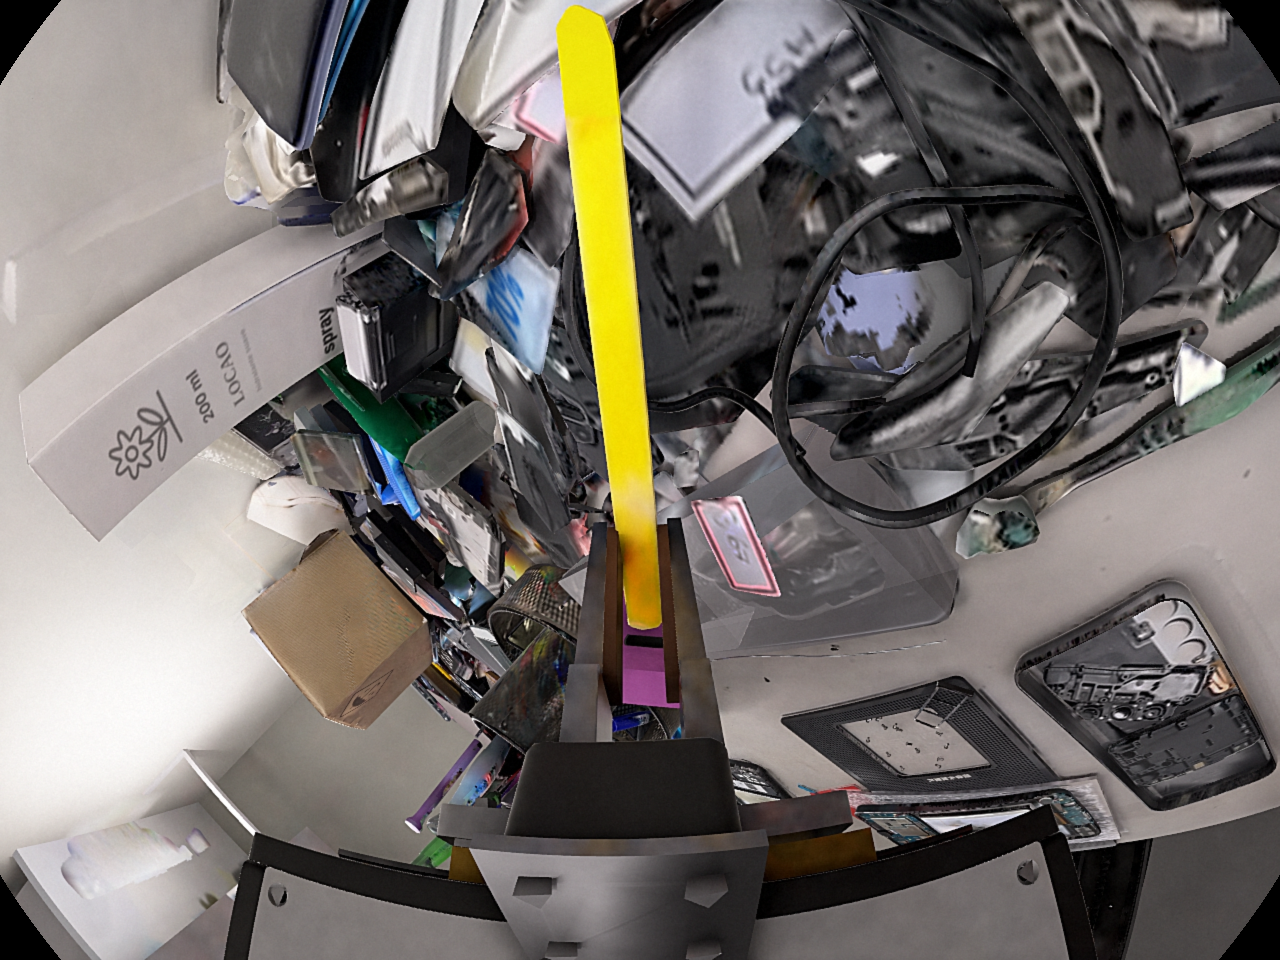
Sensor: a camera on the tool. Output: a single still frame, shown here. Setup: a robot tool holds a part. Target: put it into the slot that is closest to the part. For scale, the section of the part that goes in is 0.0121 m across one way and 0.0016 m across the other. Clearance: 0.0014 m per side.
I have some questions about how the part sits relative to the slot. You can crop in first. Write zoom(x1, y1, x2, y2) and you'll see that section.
zoom(560, 530, 700, 670)
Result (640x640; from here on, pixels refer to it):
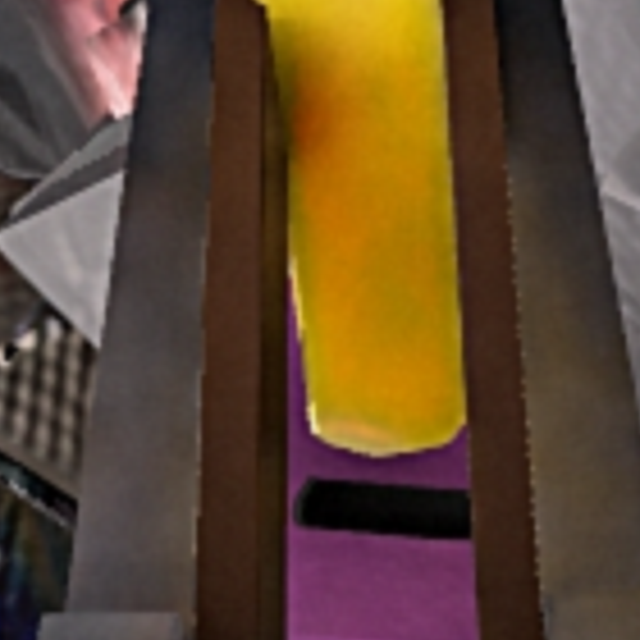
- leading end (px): (394, 452)
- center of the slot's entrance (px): (397, 510)
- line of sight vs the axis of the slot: 31.6°
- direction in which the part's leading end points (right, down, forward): [0.07, 0.76, 0.64]
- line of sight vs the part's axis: 33.7°
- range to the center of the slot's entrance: 18.7 cm
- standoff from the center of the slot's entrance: 12 mm
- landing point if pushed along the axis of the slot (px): (406, 535)
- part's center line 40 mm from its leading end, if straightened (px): (345, 93)
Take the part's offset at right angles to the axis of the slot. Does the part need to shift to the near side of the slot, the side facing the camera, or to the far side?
far
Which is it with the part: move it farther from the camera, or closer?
Move it farther from the camera, 2 mm.
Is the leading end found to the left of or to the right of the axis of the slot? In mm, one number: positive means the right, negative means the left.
0
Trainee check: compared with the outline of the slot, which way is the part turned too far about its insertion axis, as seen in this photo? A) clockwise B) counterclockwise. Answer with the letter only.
B
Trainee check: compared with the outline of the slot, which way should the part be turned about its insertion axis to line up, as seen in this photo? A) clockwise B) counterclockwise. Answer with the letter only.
A
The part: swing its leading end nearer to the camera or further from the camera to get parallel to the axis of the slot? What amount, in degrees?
further, 0.7°
